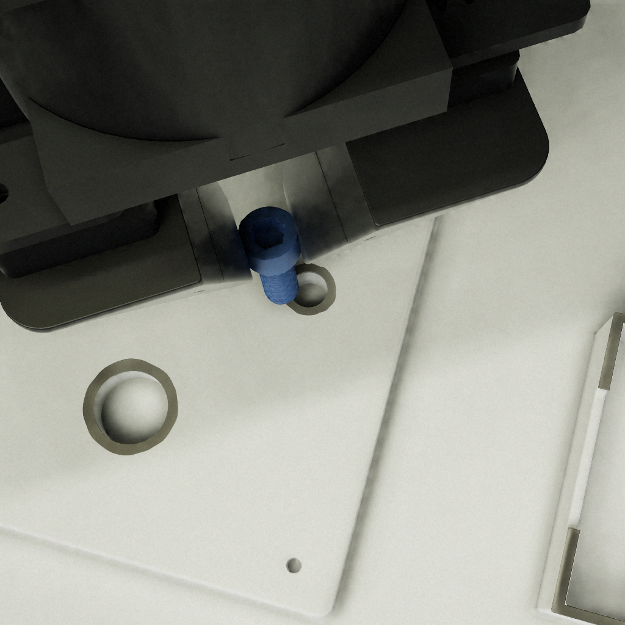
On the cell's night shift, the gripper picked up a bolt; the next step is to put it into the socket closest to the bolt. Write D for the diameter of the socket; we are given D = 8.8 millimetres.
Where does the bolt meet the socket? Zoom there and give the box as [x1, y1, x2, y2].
[180, 190, 330, 340]
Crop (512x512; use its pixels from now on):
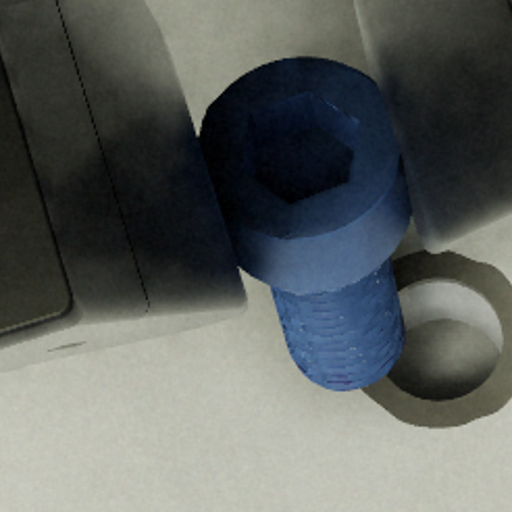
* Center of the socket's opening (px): [438, 339]
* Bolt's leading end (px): [346, 336]
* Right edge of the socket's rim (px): [502, 328]
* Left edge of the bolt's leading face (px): [286, 346]
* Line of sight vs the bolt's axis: 25 deg
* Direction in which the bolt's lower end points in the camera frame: [0.07, 0.39, 0.92]

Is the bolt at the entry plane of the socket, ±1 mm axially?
Yes
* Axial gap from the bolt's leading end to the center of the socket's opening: 1.0 mm
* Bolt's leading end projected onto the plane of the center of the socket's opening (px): [347, 340]
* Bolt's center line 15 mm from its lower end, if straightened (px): [331, 269]

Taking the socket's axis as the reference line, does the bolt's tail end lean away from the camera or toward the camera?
Away
